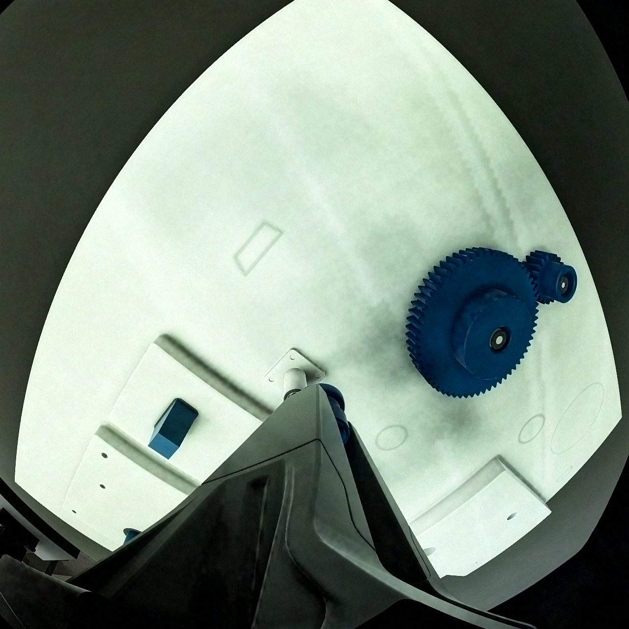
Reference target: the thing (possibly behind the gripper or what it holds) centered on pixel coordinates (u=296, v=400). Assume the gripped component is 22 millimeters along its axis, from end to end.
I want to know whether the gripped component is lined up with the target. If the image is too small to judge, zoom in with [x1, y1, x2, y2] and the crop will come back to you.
[260, 340, 390, 470]
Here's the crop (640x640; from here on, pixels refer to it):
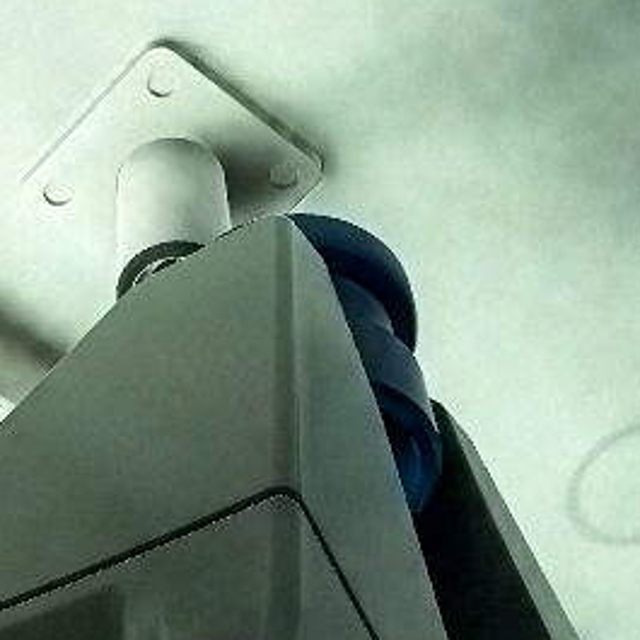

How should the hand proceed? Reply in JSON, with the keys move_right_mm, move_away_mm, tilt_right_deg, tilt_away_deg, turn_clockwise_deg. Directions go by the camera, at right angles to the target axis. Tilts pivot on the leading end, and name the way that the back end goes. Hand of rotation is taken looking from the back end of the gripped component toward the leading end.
{"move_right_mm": -7.2, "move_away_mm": 4.5, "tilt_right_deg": 1, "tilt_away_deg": -1, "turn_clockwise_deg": 0}

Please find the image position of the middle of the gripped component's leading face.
(292, 310)

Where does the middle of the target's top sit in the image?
(178, 297)

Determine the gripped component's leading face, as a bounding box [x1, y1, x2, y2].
[171, 208, 410, 402]

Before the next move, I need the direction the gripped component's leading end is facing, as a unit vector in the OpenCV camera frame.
[-0.07, -0.32, 0.94]

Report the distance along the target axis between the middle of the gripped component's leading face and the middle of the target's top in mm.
9.5 mm

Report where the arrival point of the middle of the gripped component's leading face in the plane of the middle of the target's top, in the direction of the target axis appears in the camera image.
(277, 229)

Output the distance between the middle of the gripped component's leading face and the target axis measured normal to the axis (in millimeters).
8.5 mm
